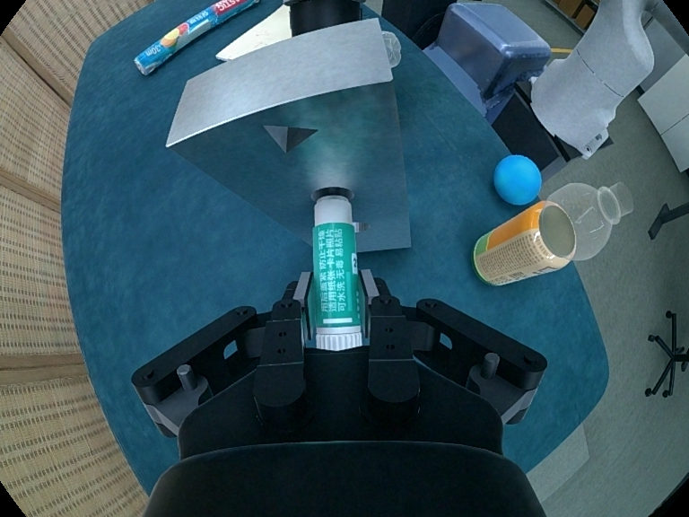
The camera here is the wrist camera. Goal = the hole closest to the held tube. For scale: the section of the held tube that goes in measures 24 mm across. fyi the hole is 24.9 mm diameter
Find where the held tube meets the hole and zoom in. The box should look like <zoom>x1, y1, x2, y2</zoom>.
<zoom>230, 150, 420, 340</zoom>
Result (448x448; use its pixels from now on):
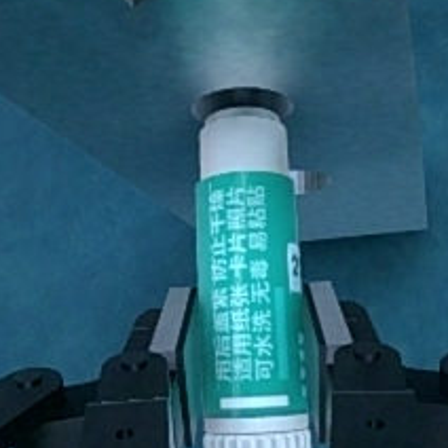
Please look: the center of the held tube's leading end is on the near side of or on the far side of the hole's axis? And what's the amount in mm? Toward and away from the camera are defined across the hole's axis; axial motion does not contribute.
far side, 4.0 mm
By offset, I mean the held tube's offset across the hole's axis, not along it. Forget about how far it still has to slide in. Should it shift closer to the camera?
Yes
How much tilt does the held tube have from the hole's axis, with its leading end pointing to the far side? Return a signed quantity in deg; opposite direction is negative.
-1
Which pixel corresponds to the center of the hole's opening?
(242, 109)
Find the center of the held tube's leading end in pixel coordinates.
(242, 121)
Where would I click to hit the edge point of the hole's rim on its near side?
(241, 86)
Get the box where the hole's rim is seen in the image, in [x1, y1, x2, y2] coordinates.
[191, 87, 292, 129]
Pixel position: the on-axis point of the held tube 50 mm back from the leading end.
(251, 322)
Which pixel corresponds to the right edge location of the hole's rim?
(292, 108)
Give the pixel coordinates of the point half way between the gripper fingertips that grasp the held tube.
(251, 334)
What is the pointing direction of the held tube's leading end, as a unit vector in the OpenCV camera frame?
[-0.05, -0.98, 0.19]
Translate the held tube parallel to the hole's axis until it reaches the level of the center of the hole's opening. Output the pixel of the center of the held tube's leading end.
(242, 116)
